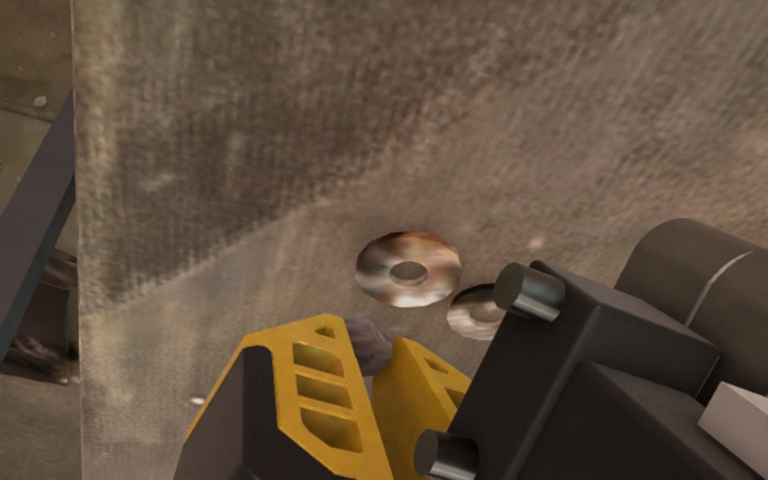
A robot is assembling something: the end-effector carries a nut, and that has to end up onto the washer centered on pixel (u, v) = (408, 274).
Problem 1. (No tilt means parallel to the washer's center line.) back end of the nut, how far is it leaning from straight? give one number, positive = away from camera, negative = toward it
-4.7°

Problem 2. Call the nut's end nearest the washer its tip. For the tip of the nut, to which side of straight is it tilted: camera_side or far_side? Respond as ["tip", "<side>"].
["tip", "far_side"]

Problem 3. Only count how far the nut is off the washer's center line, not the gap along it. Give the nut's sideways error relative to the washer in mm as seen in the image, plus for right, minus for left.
-13.7 mm

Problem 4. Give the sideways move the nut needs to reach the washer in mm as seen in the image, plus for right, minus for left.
+13.7 mm

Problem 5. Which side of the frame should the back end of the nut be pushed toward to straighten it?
Left
